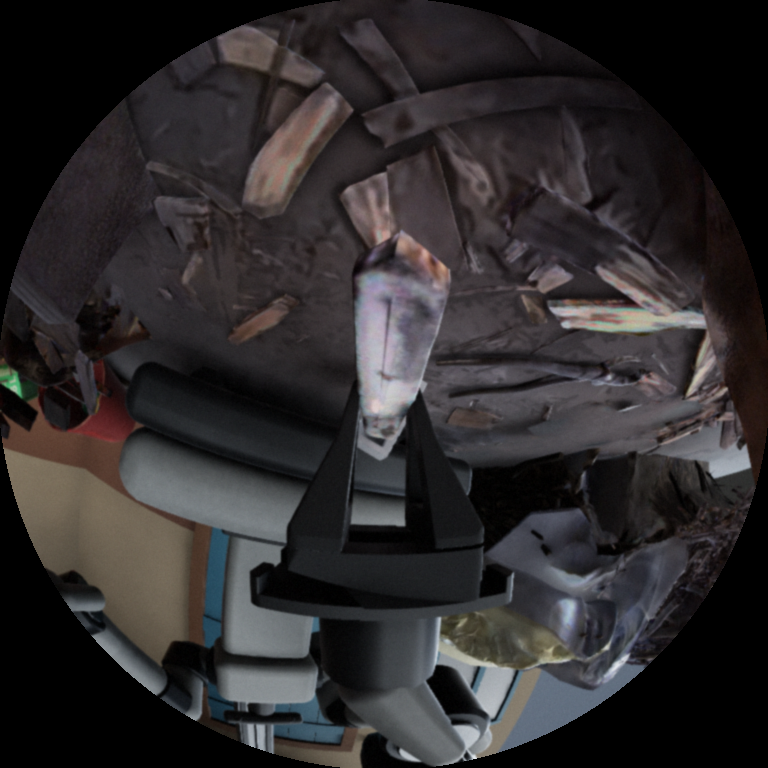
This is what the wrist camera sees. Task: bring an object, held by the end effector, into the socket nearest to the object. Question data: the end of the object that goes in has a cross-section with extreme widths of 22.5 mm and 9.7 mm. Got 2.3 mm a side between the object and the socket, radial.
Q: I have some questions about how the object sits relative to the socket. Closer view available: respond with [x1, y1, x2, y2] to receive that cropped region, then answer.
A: [320, 390, 420, 490]
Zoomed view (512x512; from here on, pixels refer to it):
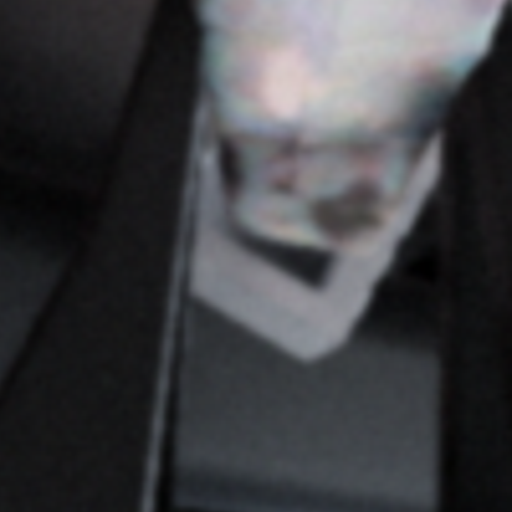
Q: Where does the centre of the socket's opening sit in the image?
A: (270, 213)
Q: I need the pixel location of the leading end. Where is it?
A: (304, 217)
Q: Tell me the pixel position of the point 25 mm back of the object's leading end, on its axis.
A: (309, 178)
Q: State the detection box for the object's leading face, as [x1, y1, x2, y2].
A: [233, 176, 372, 253]
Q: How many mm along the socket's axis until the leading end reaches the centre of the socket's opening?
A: Hard to tell when looking along the axis: about 0 to 16 mm. A side view would settle it.
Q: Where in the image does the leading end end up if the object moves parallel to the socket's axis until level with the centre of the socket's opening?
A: (293, 228)
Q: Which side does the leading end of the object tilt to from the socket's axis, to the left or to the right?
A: right
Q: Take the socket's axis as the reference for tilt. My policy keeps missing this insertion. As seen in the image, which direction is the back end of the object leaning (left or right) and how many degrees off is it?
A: Left, 8 degrees
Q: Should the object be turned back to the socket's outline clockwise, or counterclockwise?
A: clockwise
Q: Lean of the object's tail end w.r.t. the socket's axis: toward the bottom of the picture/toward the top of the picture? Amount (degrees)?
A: 1° up
